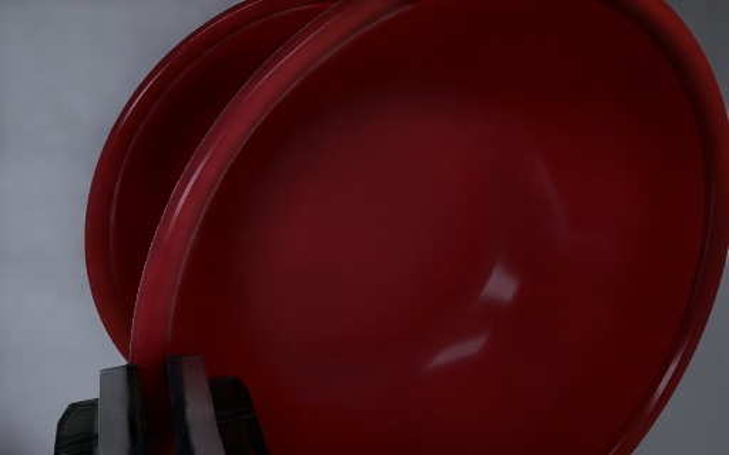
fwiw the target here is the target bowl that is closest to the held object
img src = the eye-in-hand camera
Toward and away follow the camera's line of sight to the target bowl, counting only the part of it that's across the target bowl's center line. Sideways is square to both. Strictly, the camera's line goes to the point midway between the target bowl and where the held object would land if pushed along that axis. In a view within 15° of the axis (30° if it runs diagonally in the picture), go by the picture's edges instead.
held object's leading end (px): (374,236)
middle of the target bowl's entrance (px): (342,230)
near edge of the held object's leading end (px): (273,134)
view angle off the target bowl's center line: 34 deg
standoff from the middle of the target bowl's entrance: 30.2 mm
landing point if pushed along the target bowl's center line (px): (335,198)
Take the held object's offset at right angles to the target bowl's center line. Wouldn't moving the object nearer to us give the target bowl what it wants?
No
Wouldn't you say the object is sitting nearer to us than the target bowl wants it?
Yes
